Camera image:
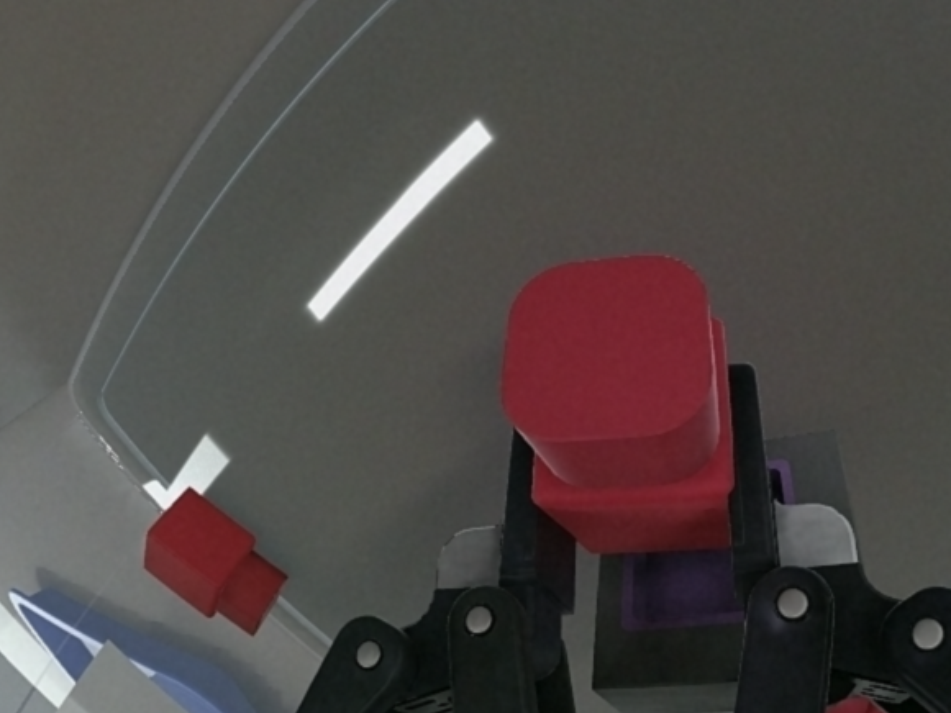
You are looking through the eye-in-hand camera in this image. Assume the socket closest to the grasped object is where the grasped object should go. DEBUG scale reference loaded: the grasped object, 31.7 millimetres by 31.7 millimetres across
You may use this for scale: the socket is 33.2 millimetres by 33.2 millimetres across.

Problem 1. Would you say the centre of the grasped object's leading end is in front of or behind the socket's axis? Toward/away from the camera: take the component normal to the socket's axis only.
behind
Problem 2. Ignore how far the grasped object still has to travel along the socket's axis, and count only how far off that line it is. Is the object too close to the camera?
No.
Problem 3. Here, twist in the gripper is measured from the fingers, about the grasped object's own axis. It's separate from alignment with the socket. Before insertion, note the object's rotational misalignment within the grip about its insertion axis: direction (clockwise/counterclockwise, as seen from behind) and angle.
Clockwise, 1.6°
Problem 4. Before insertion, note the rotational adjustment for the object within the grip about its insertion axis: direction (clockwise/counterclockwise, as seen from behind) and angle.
Counterclockwise, 1.6°
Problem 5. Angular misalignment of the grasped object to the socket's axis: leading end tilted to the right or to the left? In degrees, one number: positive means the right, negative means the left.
-0.4
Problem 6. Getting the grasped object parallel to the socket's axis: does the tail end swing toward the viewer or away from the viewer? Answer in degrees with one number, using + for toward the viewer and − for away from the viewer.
-16.3
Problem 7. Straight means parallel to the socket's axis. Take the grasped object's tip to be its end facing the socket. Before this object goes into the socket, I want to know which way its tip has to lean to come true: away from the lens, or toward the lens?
Toward the lens
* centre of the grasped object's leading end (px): (659, 479)
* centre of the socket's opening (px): (710, 541)
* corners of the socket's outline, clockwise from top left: (636, 486), (779, 467), (796, 604), (631, 620)
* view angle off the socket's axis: 29.2 deg
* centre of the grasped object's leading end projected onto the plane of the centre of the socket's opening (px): (667, 499)
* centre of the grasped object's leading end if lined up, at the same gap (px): (703, 522)
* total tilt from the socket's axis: 16.3 deg
